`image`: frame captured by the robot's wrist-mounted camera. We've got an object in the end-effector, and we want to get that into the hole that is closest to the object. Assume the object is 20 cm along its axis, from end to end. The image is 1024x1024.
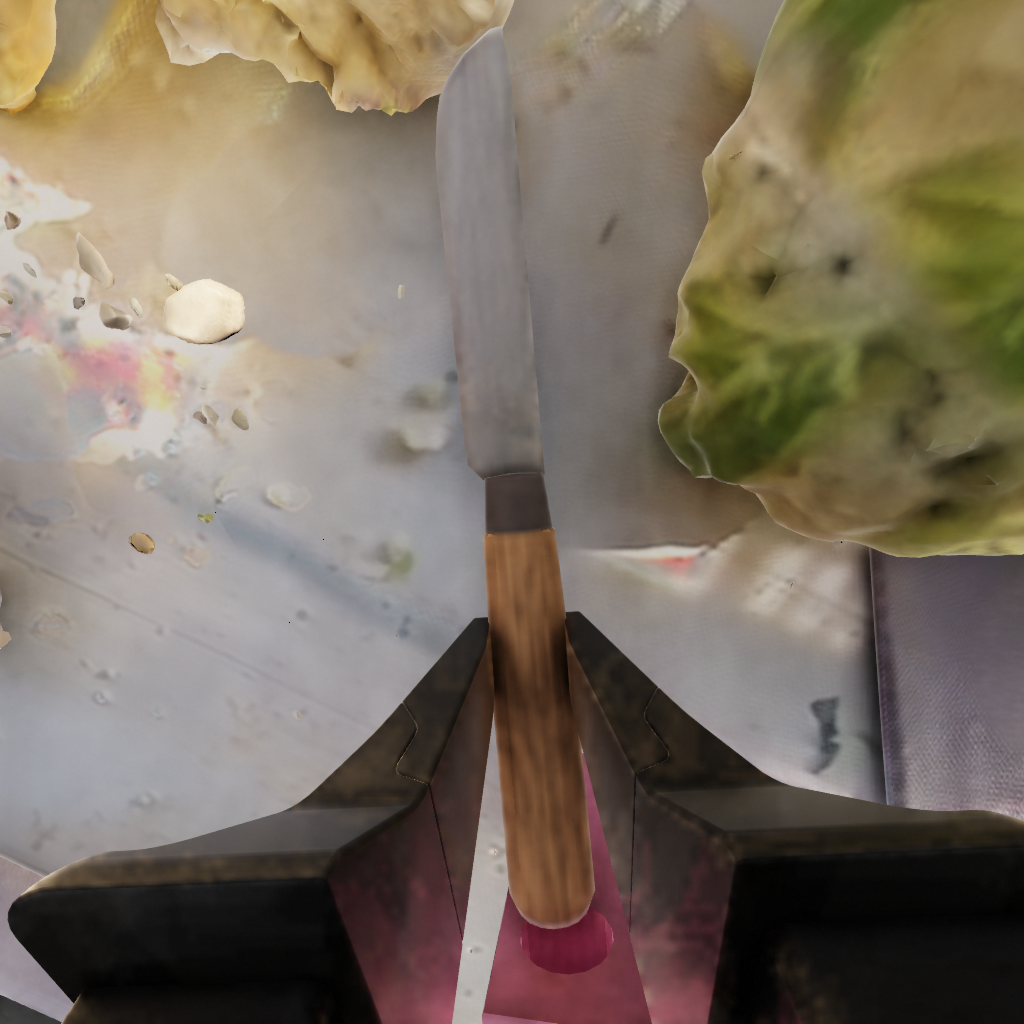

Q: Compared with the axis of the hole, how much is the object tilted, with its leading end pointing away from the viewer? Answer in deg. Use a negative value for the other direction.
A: 0.9
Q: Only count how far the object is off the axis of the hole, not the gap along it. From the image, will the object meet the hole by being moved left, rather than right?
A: No
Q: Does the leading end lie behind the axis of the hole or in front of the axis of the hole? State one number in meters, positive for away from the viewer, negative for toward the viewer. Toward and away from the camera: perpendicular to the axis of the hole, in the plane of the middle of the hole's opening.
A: 0.0049
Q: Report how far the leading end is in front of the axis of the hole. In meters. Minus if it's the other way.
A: -0.0049
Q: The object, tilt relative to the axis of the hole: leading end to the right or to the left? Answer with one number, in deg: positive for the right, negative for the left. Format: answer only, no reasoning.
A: 0.4
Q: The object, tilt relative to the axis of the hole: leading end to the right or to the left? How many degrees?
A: right, 0.4 degrees
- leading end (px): (553, 905)
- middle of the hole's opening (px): (566, 935)
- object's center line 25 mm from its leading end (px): (544, 813)
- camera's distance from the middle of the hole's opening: 14.9 cm
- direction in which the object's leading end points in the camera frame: [0.10, 0.99, 0.10]
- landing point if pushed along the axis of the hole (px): (554, 916)
